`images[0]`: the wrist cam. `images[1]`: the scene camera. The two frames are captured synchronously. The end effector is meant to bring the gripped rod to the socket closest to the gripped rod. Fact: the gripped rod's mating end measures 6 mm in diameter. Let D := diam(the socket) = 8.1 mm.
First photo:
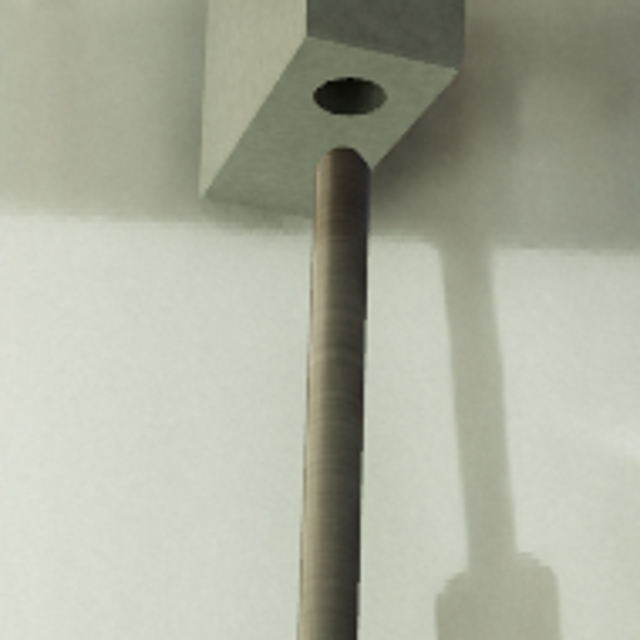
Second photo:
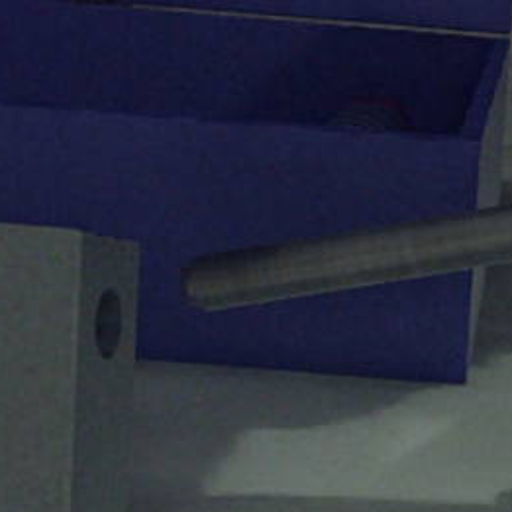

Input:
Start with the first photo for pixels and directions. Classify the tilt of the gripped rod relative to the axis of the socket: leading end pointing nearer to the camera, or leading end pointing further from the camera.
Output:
Further
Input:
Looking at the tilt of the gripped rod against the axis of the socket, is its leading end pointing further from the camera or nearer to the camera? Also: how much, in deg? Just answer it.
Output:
14 degrees further
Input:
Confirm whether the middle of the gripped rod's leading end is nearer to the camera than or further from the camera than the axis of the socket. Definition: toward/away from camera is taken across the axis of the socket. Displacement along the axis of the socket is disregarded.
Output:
Nearer
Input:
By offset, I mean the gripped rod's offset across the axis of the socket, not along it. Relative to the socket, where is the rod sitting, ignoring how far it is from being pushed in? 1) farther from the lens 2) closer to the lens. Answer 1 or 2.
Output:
2
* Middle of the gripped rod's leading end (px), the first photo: (343, 157)
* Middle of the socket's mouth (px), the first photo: (349, 97)
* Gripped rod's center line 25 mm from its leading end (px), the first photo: (336, 363)
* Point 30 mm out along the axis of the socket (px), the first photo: (337, 365)
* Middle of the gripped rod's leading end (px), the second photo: (186, 286)
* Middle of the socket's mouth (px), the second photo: (108, 323)
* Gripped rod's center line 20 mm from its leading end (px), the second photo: (360, 257)
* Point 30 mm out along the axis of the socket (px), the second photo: (371, 347)
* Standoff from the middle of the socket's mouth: 9.3 mm
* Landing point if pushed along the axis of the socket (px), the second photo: (103, 278)
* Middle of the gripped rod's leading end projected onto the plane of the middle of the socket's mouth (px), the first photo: (347, 70)
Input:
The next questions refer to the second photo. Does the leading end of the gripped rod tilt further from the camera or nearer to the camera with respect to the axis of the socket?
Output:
Further
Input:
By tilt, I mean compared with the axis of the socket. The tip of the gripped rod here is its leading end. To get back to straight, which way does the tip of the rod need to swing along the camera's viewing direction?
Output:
Toward the camera
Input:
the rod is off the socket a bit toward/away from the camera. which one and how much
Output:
toward, 2.4 mm
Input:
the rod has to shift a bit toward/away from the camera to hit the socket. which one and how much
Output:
away, 2.4 mm
